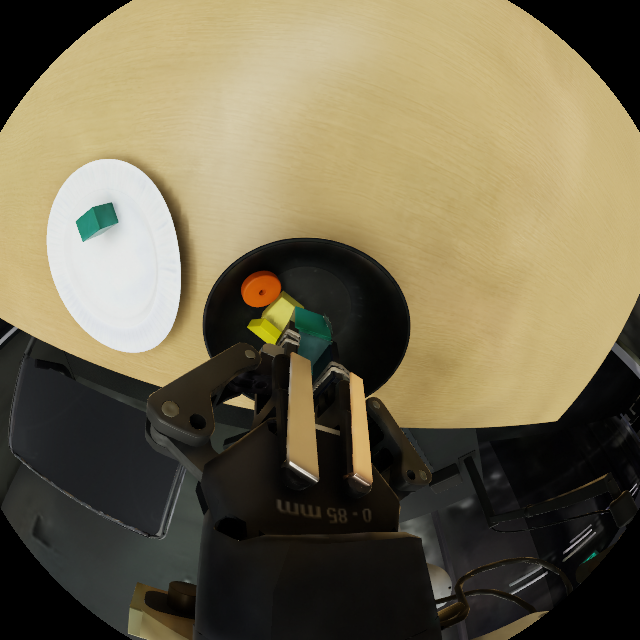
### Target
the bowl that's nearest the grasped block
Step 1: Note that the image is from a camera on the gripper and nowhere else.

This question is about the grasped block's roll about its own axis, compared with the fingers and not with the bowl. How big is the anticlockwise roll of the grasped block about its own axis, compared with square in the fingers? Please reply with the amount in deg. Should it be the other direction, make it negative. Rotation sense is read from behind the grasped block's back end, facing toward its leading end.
7.4
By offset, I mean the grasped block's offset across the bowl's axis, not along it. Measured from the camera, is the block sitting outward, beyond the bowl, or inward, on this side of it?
Inward
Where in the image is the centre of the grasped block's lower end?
(303,329)
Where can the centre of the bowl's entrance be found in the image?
(306,346)
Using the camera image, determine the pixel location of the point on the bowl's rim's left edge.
(207,343)
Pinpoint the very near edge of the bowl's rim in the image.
(309,241)
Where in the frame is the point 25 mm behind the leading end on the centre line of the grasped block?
(304,349)
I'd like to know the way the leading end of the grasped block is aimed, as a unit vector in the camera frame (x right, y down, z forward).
[-0.08, -0.50, 0.86]
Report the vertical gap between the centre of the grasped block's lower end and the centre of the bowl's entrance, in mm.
3.0 mm
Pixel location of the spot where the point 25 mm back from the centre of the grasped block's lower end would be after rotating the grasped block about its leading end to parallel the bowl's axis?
(303,349)
